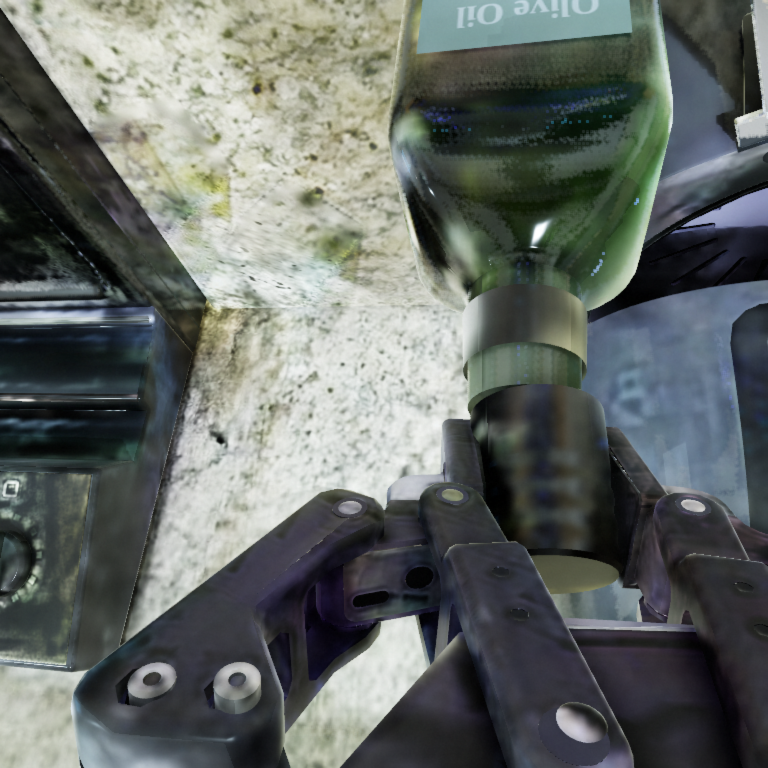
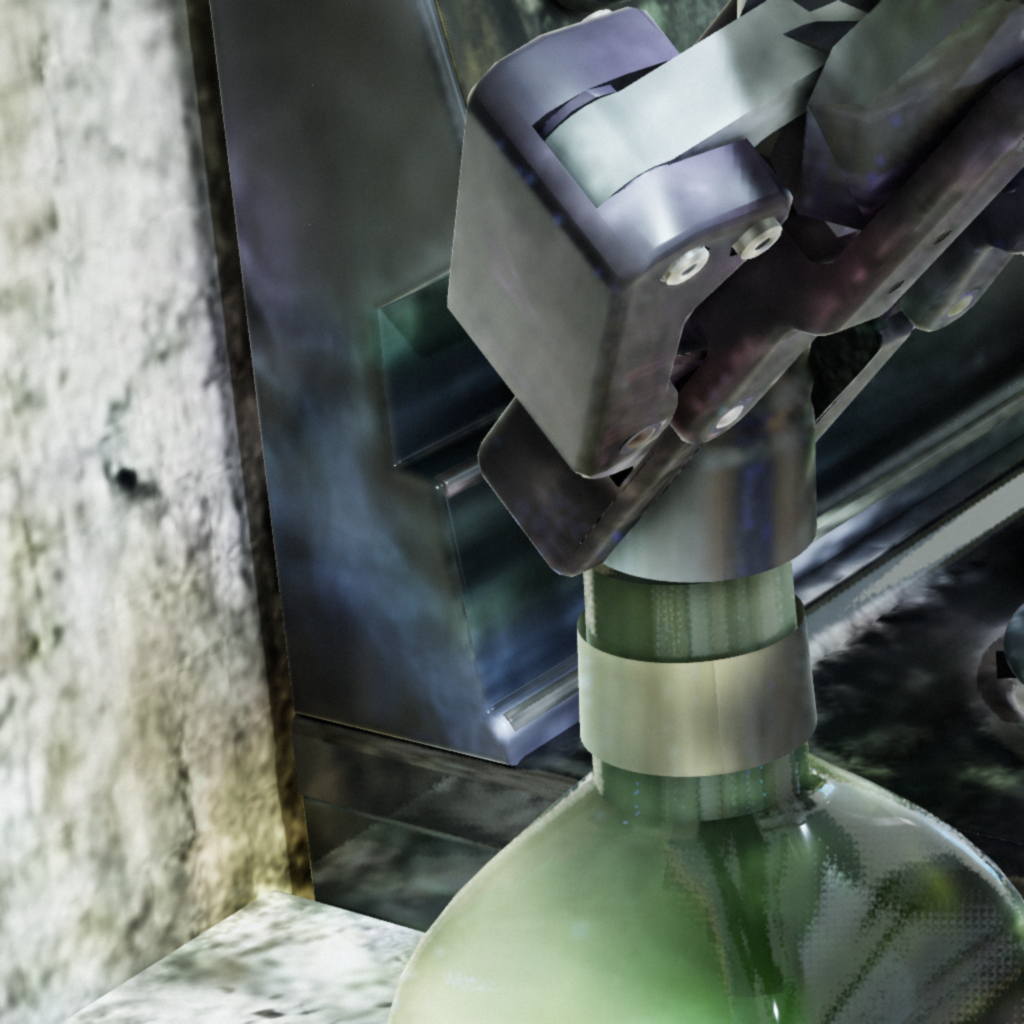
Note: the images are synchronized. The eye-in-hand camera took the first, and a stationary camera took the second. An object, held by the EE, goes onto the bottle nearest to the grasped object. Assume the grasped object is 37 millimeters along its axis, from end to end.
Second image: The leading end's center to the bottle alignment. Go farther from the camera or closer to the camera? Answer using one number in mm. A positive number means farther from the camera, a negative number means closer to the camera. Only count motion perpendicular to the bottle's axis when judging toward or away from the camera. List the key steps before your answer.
The second image: leading end at [698, 529], bottle at [685, 545]
The first image: leading end at [535, 417], bottle at [523, 409]
Let g be the gap along the axis, d the offset away from the second image's camera, and s the offset to the right in the second image
s ≈ 1.8 mm
In the second image it looks 2.0 mm out along the axis: 0.93 g + 0.37 d = 2.0
In the first image it looks 2.8 mm across the axis (right is positive): -0.82 d - 0.58 s = 2.8
Solving: g = 4.0 mm, d = -4.7 mm
Answer: 4.7

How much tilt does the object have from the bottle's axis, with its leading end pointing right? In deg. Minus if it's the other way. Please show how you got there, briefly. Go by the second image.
Leading end at [698, 529]
10 mm back along its center line: [696, 459]
If it were straight, that would be at [693, 457]
The difference has a component of 2.4 px right
At about 7.75 px/mm, that's 2.4 / 7.75 = 0.3 mm
Its tail end leans asin(0.3 / 10) = 2° that way, so its leading end points left
Answer: -2

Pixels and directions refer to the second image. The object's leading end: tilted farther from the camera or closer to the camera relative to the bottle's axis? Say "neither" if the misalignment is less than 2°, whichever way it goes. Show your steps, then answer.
Leading end at [698, 529]
10 mm back along its center line: [696, 459]
If it were straight, that would be at [693, 457]
The difference has a component of 2.2 px closer to the camera
At about 2.65 px/mm, that's 2.2 / 2.65 = 0.8 mm
Its tail end leans asin(0.8 / 10) = 5° that way, so its leading end points farther from the camera
Answer: farther

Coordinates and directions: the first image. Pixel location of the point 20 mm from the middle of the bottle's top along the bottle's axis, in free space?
[523, 488]

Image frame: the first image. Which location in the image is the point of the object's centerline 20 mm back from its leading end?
[541, 497]

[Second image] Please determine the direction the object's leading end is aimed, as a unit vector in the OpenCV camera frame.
[0.06, 0.90, 0.43]

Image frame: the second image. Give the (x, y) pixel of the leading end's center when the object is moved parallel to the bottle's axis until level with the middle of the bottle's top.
[700, 557]

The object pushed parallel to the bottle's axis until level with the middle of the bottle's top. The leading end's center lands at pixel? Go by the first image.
[535, 402]

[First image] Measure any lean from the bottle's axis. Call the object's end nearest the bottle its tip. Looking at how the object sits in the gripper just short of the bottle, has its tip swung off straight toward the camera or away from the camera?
Its tip has swung 4° away from the camera.

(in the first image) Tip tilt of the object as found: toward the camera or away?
As found, the tip is tilted 4° away from the camera.

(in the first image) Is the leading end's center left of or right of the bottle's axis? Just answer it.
right

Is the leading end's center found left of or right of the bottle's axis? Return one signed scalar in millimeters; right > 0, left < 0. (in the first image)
2.8

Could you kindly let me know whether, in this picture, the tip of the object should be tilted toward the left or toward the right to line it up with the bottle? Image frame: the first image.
The tip should be tilted toward the right.
